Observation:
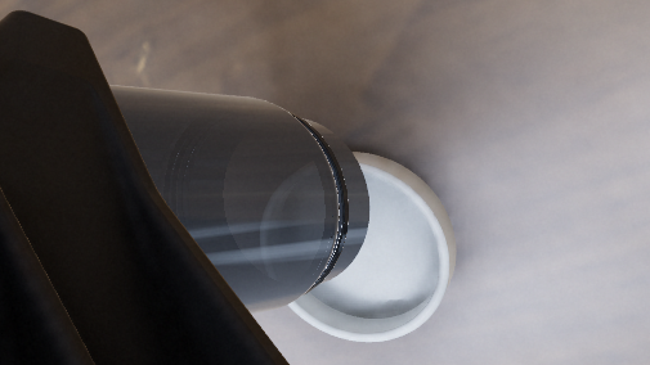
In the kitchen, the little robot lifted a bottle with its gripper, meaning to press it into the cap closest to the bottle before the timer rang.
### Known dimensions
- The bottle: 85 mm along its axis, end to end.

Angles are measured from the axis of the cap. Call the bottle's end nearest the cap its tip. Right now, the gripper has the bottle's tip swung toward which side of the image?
Right
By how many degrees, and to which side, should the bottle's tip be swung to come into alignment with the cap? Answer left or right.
17 degrees, left
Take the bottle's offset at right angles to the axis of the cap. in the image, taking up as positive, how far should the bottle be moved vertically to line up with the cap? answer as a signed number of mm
-13 mm
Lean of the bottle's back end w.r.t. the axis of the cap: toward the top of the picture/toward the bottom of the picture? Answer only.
Up
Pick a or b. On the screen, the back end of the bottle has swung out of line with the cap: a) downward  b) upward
b
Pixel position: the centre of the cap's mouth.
(348, 251)
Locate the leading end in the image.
(291, 200)
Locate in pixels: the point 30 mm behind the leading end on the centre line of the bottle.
(188, 203)
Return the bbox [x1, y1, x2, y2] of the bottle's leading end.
[223, 117, 370, 285]
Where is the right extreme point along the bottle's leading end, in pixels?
(369, 213)
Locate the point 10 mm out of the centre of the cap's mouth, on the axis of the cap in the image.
(336, 266)
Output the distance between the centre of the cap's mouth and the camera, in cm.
20.0 cm
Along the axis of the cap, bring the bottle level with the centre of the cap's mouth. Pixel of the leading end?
(315, 181)
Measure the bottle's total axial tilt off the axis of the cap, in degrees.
20°
